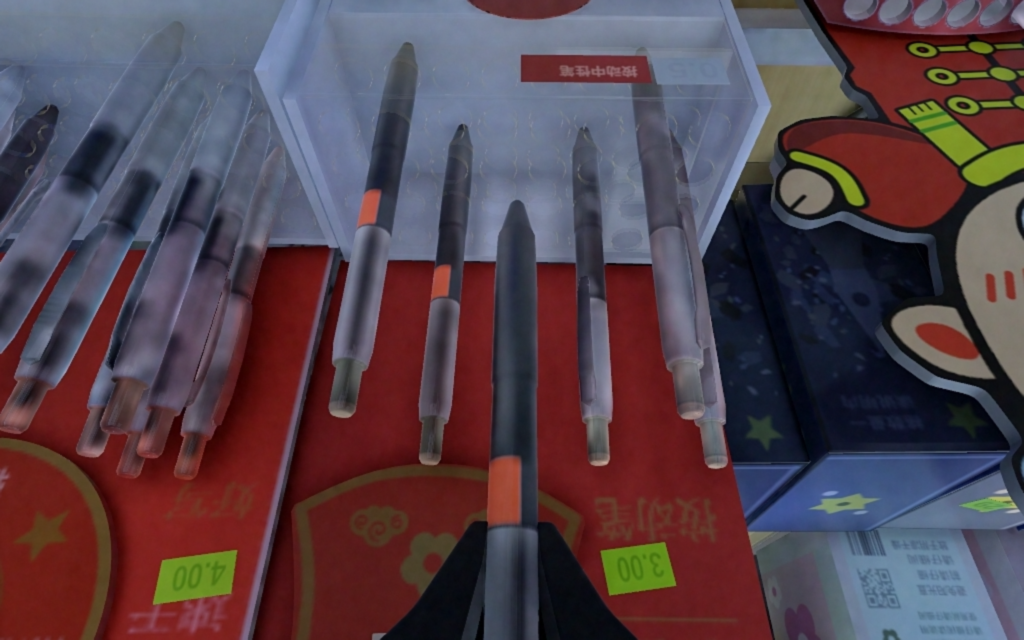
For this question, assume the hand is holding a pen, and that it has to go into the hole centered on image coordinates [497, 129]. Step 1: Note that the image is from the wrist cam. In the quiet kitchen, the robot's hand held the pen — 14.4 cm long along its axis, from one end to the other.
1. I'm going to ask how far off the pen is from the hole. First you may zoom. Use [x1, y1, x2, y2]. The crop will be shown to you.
[400, 70, 630, 300]
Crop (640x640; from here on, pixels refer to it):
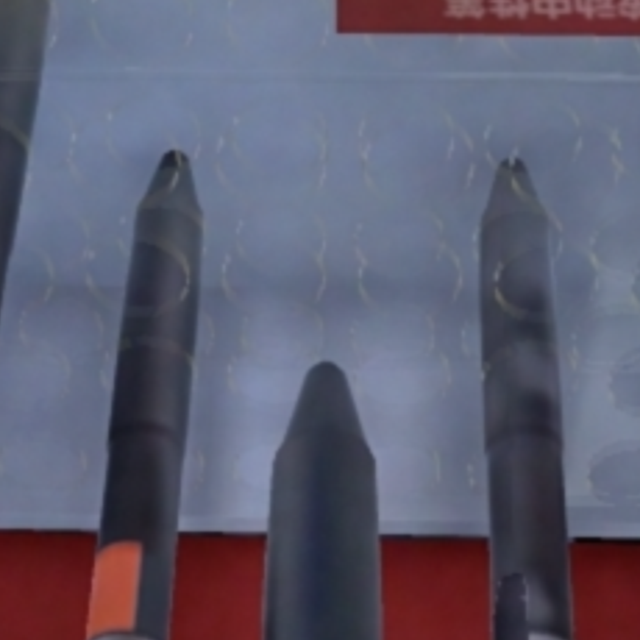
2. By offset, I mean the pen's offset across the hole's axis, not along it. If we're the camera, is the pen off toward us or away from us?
toward us
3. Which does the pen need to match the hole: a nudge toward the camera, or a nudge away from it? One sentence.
It needs a nudge away from the camera.
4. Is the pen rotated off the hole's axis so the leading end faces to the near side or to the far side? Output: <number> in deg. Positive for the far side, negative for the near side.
0
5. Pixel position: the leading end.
(325, 369)
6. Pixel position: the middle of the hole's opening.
(271, 166)
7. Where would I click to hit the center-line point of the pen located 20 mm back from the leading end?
(323, 518)
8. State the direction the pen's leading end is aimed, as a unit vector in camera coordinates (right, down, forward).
[0.02, -0.83, 0.56]
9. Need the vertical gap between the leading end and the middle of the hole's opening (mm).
37 mm
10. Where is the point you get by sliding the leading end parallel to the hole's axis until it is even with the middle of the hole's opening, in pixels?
(328, 144)
